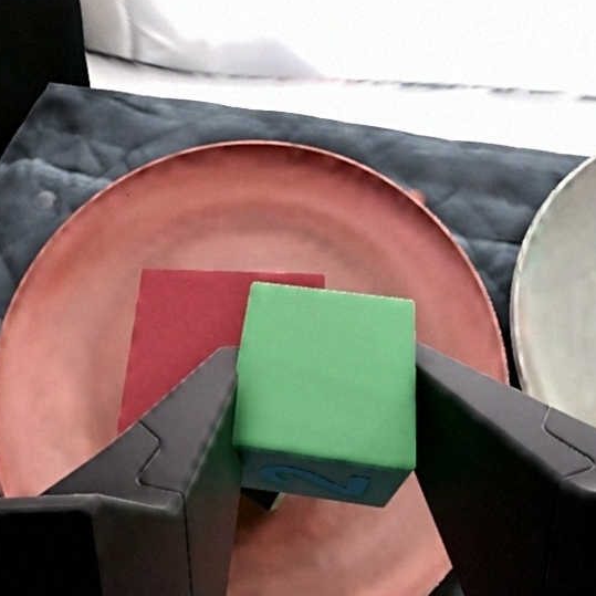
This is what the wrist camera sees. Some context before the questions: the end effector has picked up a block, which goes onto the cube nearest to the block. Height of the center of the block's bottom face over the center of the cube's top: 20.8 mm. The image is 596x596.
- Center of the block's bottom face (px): (315, 422)
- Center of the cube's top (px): (223, 362)
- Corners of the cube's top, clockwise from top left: (140, 266), (325, 272), (322, 477), (110, 462)
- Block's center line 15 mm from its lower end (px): (320, 395)
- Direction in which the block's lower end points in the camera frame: [0.02, 0.58, 0.82]
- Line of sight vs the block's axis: 18°
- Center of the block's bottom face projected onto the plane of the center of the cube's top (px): (314, 432)
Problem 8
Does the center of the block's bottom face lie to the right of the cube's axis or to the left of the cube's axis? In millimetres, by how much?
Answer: Right, 22.1 mm
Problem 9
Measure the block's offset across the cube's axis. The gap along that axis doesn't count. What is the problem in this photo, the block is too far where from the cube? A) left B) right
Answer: B
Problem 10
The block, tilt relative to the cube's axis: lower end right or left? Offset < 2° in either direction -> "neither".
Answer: Left
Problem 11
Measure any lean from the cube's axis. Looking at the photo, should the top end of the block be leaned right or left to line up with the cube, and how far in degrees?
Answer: Left, 3°
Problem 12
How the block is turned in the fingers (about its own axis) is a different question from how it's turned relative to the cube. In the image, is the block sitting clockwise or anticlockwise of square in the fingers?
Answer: clockwise
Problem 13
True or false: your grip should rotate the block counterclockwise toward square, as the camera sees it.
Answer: True
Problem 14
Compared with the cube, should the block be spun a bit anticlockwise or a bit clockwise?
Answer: anticlockwise
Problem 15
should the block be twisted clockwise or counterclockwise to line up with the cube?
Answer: counterclockwise
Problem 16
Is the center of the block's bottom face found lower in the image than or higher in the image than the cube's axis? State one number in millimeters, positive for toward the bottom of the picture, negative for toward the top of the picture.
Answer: +16.9
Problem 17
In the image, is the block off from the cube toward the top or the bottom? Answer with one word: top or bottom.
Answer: bottom
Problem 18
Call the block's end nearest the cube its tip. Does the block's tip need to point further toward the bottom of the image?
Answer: No
